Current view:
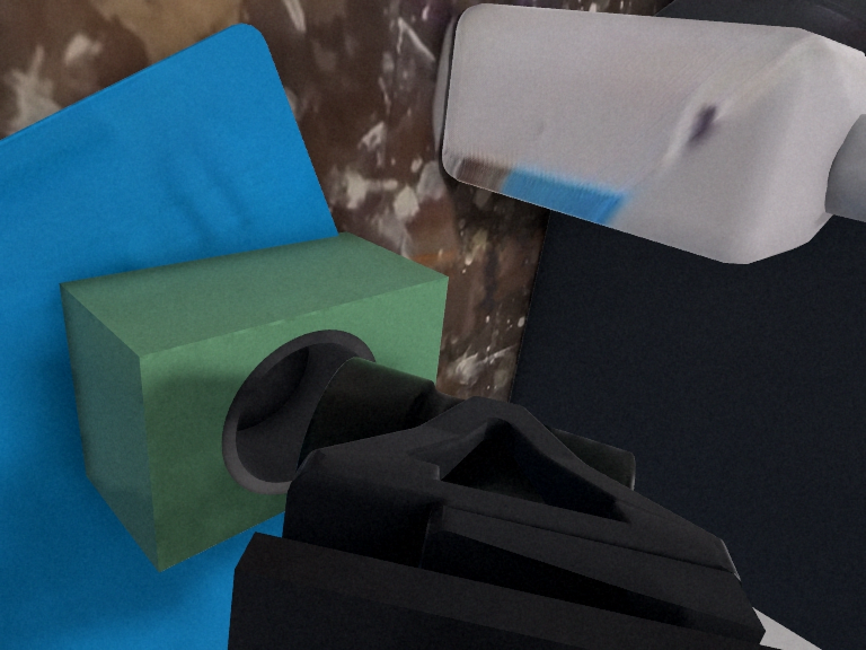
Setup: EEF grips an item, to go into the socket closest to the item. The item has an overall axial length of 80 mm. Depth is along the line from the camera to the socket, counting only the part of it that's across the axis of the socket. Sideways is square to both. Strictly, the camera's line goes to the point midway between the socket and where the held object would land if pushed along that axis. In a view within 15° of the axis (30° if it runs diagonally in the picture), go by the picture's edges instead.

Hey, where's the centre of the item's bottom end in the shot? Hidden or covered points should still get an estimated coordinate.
(330, 429)
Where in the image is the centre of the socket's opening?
(307, 413)
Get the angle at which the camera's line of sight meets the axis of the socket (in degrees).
47°
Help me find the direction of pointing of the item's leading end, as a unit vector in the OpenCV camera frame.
[-0.94, -0.29, 0.17]
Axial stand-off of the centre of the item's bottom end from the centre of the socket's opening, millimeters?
14 mm
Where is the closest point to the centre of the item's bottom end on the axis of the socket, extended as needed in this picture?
(336, 436)
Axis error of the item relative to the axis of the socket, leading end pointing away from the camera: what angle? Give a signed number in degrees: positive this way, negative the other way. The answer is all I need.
-24
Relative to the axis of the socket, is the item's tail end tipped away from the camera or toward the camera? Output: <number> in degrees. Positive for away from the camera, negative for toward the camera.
24
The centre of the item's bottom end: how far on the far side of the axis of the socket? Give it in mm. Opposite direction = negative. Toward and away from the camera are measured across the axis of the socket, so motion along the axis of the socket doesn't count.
-4
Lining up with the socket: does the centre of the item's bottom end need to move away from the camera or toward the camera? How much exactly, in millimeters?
Away, 4 mm
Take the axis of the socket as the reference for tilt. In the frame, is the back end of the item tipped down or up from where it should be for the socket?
up
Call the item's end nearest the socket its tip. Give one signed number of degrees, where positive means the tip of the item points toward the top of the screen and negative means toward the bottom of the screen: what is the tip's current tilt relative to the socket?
-17
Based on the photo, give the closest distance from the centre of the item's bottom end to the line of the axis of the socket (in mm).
4 mm
